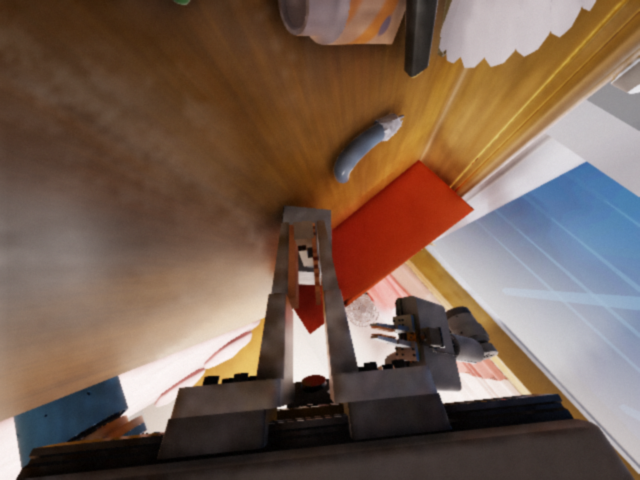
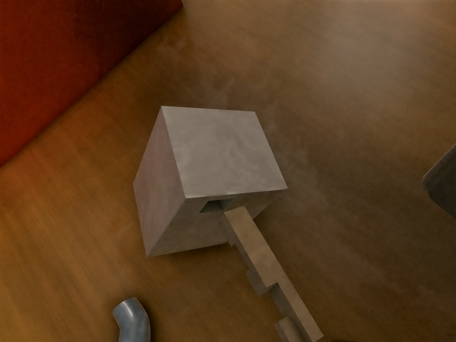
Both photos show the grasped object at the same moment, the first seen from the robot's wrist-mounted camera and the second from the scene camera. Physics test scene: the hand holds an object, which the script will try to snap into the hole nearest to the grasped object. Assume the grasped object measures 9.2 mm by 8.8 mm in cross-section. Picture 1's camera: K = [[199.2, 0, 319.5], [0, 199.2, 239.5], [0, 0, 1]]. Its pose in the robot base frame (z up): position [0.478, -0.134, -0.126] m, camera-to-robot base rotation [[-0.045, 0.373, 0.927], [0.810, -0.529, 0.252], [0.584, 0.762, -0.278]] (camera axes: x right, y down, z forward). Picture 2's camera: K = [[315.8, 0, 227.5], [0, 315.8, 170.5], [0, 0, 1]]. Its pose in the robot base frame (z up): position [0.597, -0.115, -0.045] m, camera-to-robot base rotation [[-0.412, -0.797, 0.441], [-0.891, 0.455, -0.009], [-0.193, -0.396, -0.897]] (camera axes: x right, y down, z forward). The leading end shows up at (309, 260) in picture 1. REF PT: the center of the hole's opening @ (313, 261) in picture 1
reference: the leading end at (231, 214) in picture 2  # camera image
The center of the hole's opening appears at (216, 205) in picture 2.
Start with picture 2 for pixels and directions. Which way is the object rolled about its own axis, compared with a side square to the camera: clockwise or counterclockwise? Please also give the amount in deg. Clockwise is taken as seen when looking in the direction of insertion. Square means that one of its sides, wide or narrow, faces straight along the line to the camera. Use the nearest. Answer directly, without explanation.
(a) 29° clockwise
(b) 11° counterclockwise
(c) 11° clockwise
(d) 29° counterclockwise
a
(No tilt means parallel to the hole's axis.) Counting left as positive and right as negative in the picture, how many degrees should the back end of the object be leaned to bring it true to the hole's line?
11°
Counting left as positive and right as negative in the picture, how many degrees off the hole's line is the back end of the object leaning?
-11°
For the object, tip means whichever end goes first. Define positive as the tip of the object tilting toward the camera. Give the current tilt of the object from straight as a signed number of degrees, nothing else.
-4
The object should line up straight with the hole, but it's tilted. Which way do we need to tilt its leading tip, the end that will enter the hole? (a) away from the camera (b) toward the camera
b
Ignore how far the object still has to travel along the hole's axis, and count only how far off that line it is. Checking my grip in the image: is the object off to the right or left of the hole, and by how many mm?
Right, 4.6 mm
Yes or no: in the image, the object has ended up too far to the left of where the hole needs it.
No
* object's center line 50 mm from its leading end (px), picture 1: (306, 243)
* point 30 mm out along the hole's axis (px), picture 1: (318, 247)
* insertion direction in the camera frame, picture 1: [-0.15, 0.44, 0.89]
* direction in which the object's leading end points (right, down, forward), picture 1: [-0.02, 0.30, 0.95]
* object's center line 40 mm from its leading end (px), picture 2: (287, 312)
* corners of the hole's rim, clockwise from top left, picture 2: (208, 200), (233, 198), (223, 210), (198, 213)
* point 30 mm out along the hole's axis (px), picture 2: (239, 281)
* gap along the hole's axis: 5.2 mm
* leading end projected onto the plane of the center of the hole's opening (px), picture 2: (227, 203)
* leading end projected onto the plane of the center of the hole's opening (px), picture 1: (308, 262)
